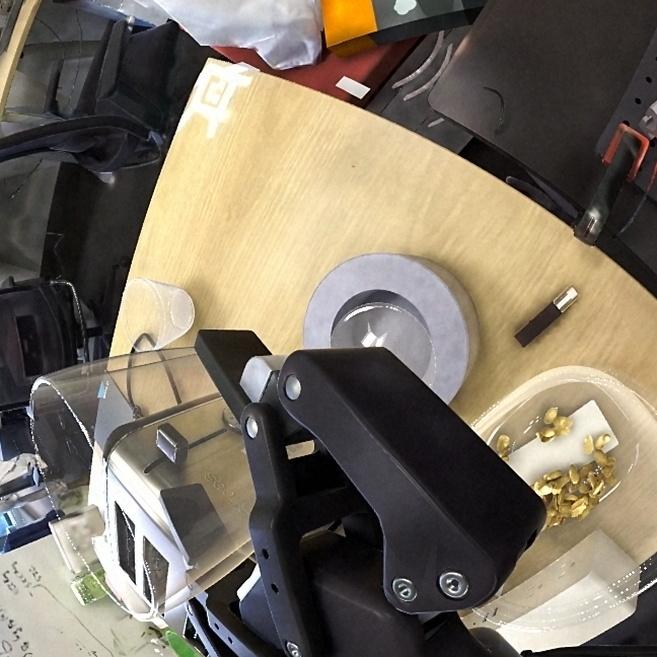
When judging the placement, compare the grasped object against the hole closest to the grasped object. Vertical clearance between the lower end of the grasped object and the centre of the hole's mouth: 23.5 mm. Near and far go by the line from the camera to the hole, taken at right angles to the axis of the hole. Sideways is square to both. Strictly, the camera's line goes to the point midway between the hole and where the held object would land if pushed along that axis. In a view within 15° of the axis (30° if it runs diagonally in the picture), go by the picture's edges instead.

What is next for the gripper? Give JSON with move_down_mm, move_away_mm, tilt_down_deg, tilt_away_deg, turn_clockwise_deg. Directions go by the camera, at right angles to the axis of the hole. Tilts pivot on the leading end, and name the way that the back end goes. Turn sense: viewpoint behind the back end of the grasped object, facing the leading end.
{"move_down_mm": -11.0, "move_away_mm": 6.7, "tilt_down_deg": 1, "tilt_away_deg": -1, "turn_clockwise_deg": 0}
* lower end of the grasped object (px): [380, 361]
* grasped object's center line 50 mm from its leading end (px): [344, 380]
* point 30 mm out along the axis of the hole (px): [360, 353]
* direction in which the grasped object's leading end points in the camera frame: [0.59, -0.13, 0.79]
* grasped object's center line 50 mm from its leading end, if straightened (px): [345, 381]
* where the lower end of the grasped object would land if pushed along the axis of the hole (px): [392, 354]
